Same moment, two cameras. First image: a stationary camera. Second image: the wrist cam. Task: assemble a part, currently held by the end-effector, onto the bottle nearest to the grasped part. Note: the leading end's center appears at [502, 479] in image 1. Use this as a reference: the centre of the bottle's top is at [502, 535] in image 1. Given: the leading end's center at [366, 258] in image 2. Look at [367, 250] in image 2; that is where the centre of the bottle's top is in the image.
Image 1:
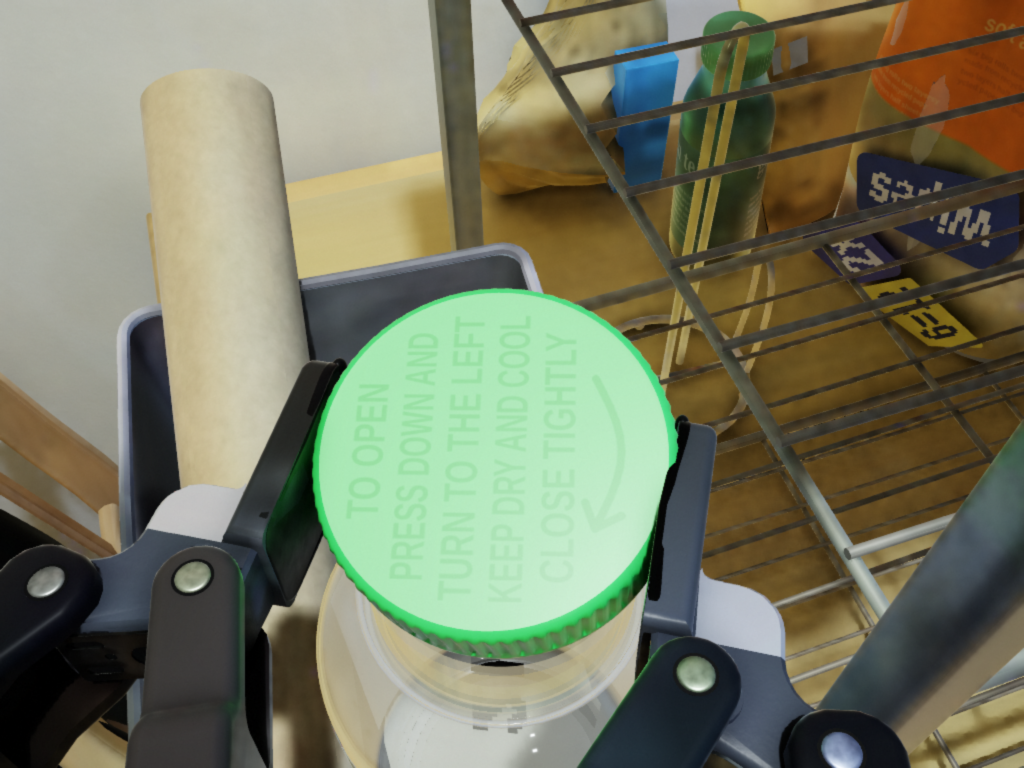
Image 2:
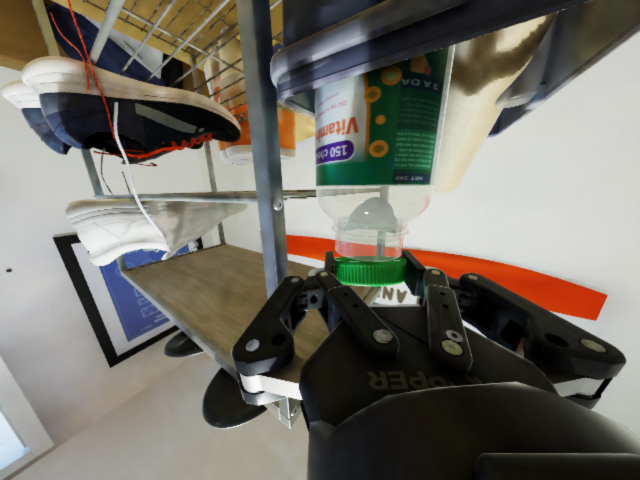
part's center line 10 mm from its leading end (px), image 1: [496, 463]
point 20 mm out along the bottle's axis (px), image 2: [365, 273]
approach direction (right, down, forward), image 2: [-0.01, -0.96, -0.27]
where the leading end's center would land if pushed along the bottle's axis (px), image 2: [367, 247]
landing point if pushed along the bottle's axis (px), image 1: [503, 506]
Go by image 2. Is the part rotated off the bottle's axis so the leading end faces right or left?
left
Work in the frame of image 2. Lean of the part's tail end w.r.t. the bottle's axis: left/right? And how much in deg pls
5° right
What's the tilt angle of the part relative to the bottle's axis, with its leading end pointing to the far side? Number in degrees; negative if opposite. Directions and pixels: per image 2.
16
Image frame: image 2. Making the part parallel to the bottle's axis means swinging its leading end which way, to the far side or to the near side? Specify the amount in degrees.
16° to the near side
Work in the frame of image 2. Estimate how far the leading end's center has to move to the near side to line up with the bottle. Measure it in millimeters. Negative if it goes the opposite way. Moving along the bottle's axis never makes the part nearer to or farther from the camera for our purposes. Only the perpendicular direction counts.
5.8
